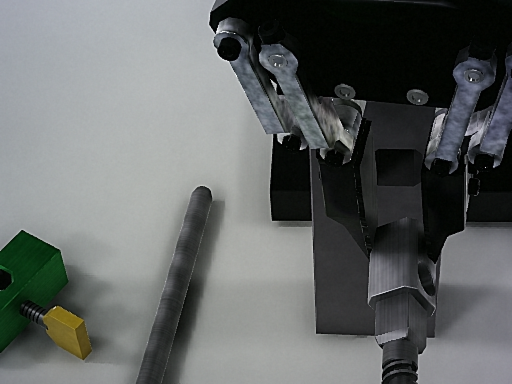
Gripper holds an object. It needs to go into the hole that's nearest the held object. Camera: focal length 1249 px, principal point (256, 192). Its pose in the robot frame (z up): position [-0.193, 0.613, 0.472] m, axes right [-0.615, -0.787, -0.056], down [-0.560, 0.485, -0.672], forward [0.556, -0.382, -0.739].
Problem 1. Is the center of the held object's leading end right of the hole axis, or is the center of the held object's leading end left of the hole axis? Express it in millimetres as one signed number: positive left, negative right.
-2.5

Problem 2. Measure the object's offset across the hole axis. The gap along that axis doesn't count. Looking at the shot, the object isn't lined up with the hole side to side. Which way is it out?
Right

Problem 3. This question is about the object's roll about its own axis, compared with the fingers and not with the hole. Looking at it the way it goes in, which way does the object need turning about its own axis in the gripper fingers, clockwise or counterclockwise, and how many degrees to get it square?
27° clockwise

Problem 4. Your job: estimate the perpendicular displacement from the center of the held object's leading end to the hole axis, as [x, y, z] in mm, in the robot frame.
[1.7, 1.8, 0.0]

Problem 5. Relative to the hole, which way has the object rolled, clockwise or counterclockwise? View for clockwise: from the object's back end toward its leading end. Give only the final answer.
counterclockwise

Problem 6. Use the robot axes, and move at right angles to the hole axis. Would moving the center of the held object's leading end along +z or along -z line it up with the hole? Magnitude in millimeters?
0.0 mm

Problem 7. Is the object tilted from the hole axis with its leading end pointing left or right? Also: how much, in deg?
right, 1°

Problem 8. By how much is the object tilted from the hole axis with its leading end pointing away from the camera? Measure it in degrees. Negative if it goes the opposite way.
0

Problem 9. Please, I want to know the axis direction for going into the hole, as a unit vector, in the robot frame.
[0.73, -0.68, 0.00]

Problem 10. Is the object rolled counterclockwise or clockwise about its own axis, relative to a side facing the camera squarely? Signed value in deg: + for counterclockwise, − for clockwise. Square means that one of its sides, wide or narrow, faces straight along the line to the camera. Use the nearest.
30

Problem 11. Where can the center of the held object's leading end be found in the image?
(403, 237)

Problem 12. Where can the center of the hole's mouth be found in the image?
(396, 167)

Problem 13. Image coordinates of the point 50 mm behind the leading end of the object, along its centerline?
(400, 361)

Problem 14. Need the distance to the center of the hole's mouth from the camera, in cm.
44.3 cm

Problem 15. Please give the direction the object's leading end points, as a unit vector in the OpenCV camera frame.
[0.10, -0.74, 0.66]

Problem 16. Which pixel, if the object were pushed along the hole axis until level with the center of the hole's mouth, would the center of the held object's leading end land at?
(403, 168)

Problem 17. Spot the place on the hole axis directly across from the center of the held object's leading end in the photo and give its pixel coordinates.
(395, 237)
